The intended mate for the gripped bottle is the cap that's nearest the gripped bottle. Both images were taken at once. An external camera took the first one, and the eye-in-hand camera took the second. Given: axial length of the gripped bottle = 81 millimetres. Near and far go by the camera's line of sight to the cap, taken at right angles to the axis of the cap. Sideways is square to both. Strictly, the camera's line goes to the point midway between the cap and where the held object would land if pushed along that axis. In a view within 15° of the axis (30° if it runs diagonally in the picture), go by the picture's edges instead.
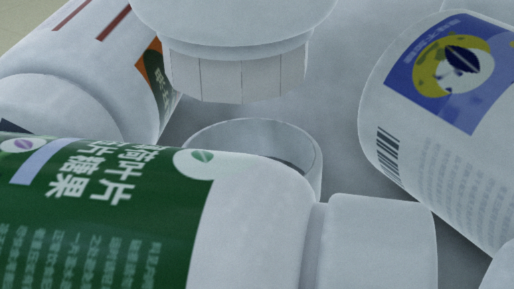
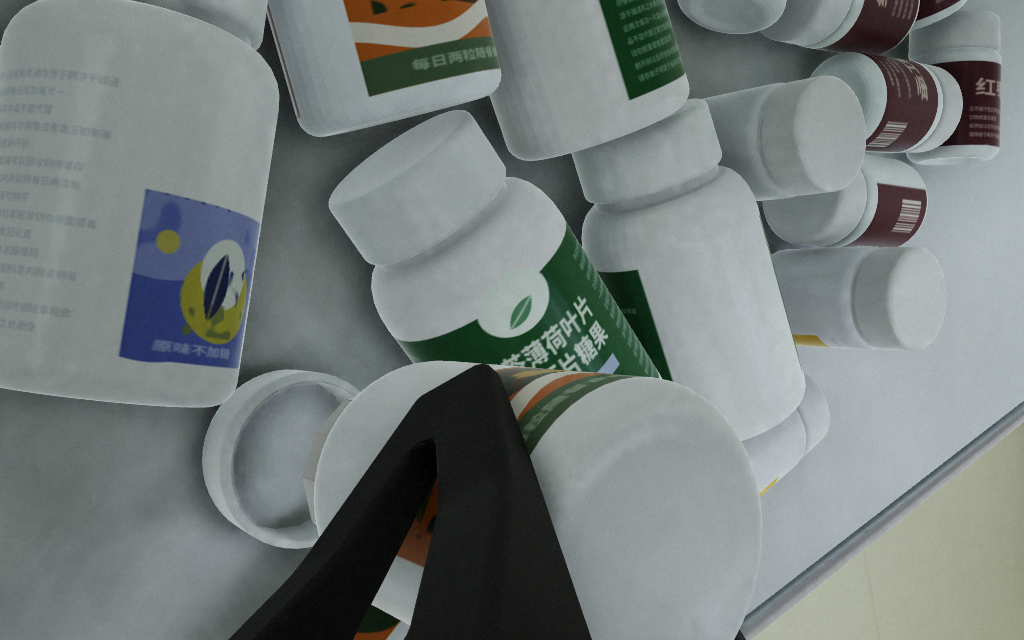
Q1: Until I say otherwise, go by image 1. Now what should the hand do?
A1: Move the gripped bottle 2 mm right and 3 mm away from the camera. Then slide it straight in.
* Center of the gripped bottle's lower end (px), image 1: (236,69)
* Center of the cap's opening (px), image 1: (248,153)
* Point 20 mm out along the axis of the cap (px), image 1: (245,87)
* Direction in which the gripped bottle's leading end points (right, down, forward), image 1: [0.01, 0.83, 0.56]
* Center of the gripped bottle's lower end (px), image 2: (381,471)
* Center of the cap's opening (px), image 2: (309,461)
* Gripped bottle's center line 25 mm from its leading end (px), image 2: (445,490)
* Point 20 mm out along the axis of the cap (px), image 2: (350,475)
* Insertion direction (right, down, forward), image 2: [-0.59, -0.03, 0.80]
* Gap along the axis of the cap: 27 mm
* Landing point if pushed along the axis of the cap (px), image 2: (323,453)
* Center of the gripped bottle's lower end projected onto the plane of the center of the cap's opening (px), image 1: (241,160)

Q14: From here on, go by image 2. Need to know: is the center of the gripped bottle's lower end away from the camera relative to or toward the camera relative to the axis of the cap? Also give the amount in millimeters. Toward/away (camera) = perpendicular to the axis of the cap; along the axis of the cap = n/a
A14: 3 mm away

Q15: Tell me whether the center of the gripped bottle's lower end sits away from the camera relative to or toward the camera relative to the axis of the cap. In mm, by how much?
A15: 3 mm away

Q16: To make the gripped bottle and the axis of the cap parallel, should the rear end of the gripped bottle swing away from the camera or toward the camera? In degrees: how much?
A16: 1.1 degrees away
